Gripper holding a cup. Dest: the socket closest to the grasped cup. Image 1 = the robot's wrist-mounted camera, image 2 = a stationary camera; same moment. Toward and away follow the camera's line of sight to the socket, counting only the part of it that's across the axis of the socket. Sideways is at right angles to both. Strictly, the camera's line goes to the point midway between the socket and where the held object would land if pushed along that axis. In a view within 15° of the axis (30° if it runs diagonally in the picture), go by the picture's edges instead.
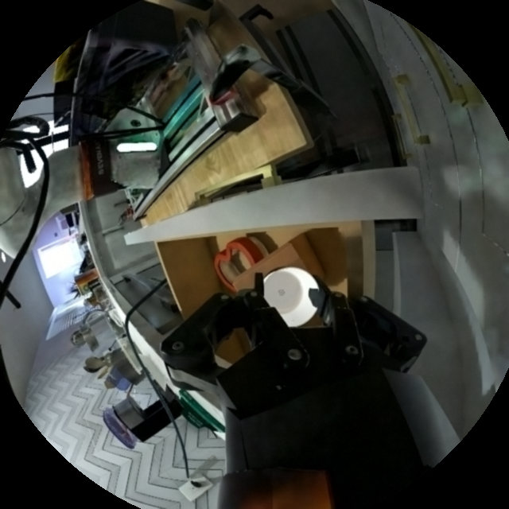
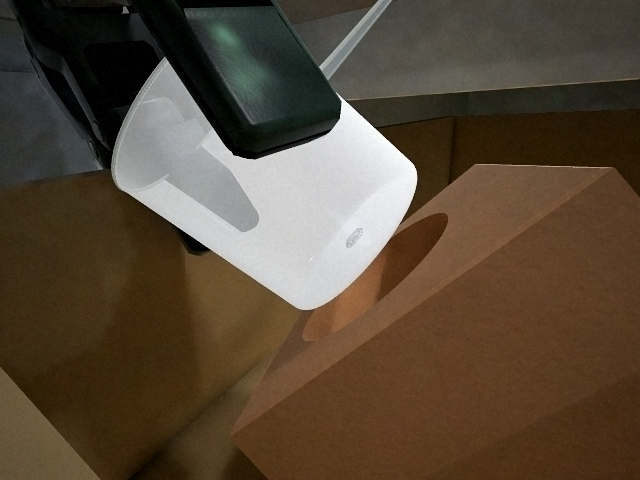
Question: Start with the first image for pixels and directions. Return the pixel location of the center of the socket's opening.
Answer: (283, 288)
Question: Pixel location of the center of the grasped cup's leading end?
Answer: (281, 292)
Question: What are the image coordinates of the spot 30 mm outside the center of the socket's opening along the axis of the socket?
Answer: (288, 298)
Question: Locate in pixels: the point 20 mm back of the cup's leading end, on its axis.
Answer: (284, 294)
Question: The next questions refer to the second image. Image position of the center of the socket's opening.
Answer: (370, 273)
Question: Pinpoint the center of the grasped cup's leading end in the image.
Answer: (356, 239)
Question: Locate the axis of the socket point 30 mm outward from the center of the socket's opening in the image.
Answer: (293, 186)
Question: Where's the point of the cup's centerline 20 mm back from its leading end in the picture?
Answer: (293, 189)
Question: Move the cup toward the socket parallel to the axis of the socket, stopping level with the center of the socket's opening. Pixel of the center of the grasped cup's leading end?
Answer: (380, 267)
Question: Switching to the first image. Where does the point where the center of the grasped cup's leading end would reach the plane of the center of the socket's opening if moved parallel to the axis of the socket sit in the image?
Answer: (280, 289)
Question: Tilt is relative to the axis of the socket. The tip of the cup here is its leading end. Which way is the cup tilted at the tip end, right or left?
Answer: Left
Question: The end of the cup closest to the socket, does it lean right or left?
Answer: It leans left.
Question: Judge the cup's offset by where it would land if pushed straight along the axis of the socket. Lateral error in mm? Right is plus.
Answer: -3.6 mm
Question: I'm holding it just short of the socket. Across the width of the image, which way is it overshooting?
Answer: To the left.
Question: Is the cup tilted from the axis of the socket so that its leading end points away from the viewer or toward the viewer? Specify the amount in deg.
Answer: 12° away
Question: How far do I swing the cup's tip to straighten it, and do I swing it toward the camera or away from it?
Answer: 12°, toward the camera
